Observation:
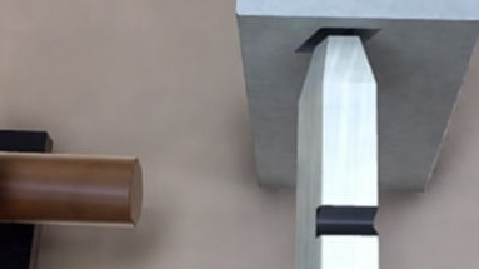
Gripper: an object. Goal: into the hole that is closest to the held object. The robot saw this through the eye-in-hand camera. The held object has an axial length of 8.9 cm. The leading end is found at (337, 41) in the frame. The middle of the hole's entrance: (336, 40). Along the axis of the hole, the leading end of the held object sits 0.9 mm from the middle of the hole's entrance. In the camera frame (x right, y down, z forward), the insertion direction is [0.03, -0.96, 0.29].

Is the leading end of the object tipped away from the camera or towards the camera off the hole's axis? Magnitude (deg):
Away, 3 degrees
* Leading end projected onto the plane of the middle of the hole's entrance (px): (337, 36)
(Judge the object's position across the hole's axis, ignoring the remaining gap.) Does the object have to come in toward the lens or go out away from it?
out
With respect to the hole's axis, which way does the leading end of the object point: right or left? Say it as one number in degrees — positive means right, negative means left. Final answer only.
-1
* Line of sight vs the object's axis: 57 degrees
